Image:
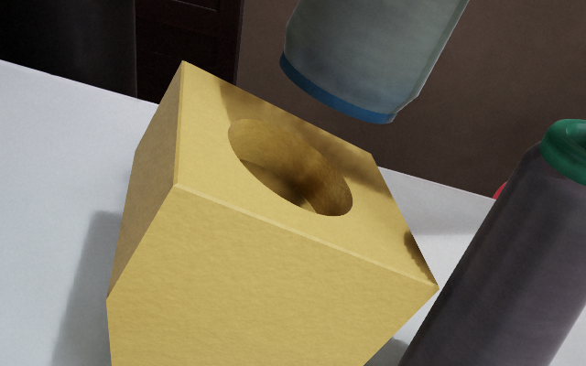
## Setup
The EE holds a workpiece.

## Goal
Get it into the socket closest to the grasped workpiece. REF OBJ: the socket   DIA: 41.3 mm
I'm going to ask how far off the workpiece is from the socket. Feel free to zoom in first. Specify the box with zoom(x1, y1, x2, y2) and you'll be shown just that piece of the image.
zoom(100, 0, 440, 340)
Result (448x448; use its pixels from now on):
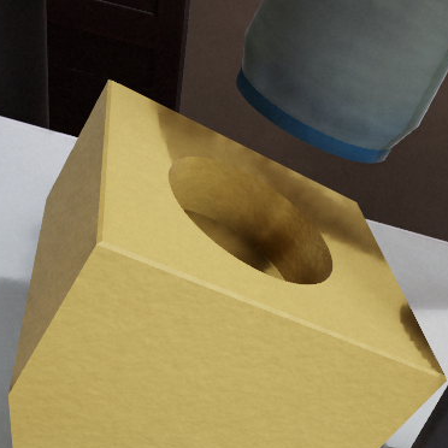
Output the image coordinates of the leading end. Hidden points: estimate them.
[313, 114]
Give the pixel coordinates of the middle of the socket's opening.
[253, 216]
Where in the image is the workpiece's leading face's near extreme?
[296, 138]
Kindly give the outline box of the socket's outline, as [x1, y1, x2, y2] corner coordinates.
[168, 156, 332, 284]
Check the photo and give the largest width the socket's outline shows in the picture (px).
194 px
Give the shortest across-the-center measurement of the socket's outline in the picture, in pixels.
77 px
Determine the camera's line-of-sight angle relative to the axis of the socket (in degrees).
67°
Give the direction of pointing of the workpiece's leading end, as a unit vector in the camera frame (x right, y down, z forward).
[-0.42, 0.77, 0.47]
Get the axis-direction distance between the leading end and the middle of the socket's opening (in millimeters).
24.8 mm
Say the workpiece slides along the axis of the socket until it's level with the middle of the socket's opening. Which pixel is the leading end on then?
[249, 206]
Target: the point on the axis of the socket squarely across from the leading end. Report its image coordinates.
[319, 123]
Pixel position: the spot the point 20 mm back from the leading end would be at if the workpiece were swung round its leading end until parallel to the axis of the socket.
[372, 29]
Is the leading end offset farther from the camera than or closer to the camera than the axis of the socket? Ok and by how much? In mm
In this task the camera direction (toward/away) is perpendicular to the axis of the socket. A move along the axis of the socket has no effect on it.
farther, 3.1 mm
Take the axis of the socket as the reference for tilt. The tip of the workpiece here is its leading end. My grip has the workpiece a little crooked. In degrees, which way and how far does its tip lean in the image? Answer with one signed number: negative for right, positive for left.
-6°
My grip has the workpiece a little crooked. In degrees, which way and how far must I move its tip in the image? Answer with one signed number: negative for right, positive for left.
6°
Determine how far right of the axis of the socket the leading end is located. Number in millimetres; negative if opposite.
-2.0
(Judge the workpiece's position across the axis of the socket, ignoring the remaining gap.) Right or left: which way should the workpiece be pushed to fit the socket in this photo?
It should be pushed to the right.
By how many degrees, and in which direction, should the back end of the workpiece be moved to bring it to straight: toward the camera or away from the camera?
3°, away from the camera
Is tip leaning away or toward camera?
away
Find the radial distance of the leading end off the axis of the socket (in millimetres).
3.7 mm
